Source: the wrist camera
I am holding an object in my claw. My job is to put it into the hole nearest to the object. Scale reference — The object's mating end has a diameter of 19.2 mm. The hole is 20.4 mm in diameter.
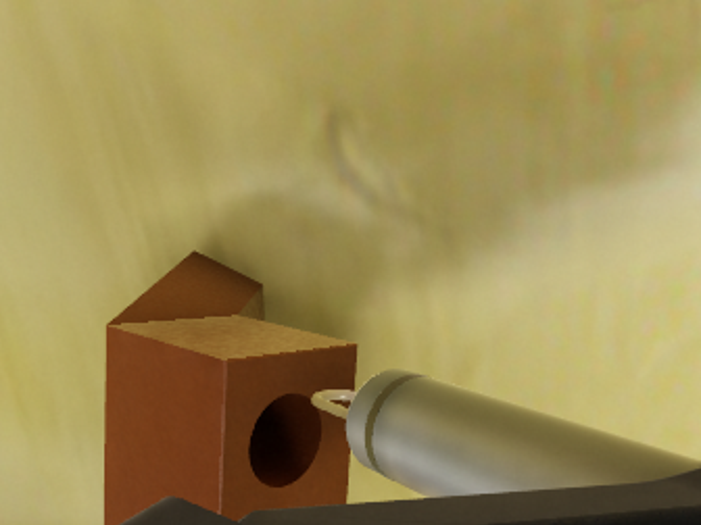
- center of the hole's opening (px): [286, 440]

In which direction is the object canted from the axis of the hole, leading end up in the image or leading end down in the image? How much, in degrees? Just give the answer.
3 degrees up

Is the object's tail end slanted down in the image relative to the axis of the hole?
yes

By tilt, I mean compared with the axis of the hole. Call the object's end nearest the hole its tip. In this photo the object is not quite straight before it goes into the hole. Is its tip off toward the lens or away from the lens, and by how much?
Away from the lens, 12°

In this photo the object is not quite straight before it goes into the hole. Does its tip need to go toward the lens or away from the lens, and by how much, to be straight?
Toward the lens, 12°
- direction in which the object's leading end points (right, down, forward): [-0.58, -0.17, 0.80]
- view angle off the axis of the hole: 46 degrees
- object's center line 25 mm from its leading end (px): [400, 424]
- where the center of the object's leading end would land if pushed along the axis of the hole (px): [294, 385]
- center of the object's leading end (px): [325, 394]
